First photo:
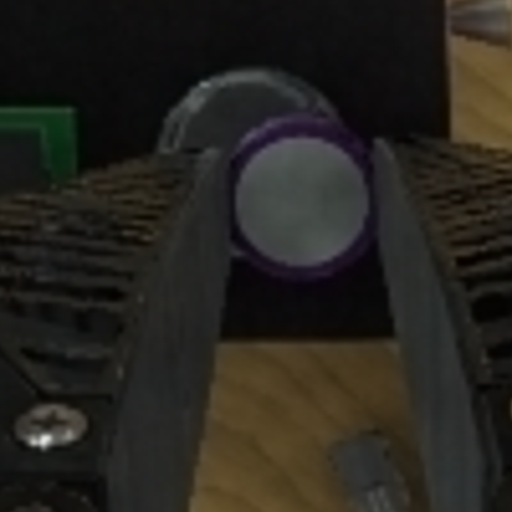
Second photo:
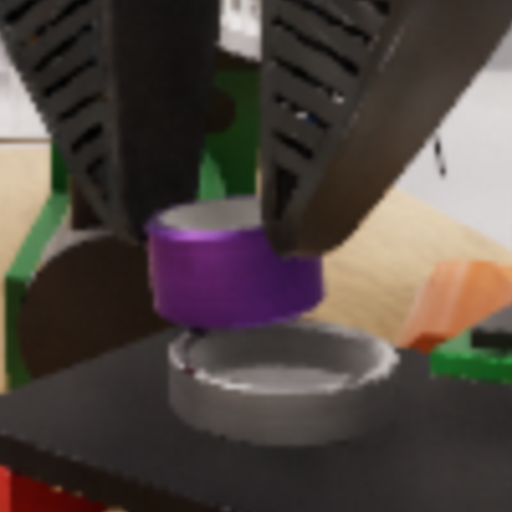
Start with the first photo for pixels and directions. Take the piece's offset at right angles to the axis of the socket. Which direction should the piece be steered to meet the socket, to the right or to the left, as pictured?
It should be steered to the left.
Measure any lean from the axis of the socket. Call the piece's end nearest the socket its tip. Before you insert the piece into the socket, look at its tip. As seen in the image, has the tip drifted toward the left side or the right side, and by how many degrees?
The left side, 6 degrees
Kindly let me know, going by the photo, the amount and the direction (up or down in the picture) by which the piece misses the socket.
Down, 1.9 mm
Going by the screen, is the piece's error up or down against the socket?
The error is down on the screen.
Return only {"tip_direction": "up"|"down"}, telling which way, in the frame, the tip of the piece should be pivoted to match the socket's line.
{"tip_direction": "up"}
